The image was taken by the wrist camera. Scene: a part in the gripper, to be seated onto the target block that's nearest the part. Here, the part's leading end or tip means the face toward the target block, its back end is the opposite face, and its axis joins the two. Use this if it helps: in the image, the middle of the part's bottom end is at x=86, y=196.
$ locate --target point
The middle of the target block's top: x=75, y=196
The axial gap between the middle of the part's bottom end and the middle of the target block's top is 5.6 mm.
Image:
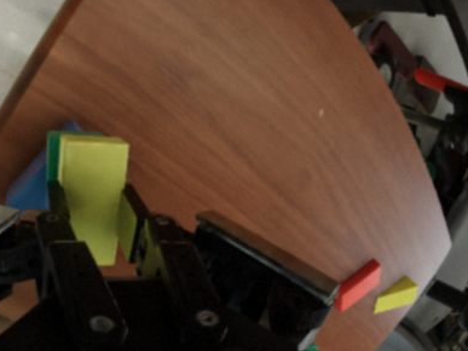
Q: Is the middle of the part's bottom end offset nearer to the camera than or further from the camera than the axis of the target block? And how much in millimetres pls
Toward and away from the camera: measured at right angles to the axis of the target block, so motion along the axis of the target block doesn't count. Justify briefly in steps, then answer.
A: Leading end at x=86, y=196, target block at x=75, y=196
Gap along the axis ≈ 5.6 mm
Pushed straight on, it lands at x=84, y=192
Its miss has a component of 1.1 px nearer to the camera
Scale that way ≈ 1.82 px/mm
Offset = 1.1 / 1.82 = 0.6 mm
Answer: Nearer, 0.6 mm
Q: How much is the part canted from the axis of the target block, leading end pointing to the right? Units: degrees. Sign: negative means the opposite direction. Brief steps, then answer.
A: Leading end at x=86, y=196
10 mm back along its center line: x=89, y=203
If it were straight, that would be at x=88, y=205
The difference has a component of 0.8 px to the right
At about 2.16 px/mm, that's 0.8 / 2.16 = 0.4 mm
Its back end leans asin(0.4 / 10) = 2° that way, so its leading end points to the left
Answer: -2
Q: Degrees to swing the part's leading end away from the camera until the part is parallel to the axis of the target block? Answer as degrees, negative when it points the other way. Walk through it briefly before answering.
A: Leading end at x=86, y=196
10 mm back along its center line: x=89, y=203
If it were straight, that would be at x=88, y=205
The difference has a component of 1.1 px nearer to the camera
At about 1.95 px/mm, that's 1.1 / 1.95 = 0.6 mm
Its back end leans asin(0.6 / 10) = 3° that way, so its leading end points further from the camera
Answer: -3
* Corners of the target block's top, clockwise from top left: x=48, y=137, x=107, y=138, x=97, y=247, x=45, y=247
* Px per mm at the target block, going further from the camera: 1.8
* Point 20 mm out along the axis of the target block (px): x=79, y=213
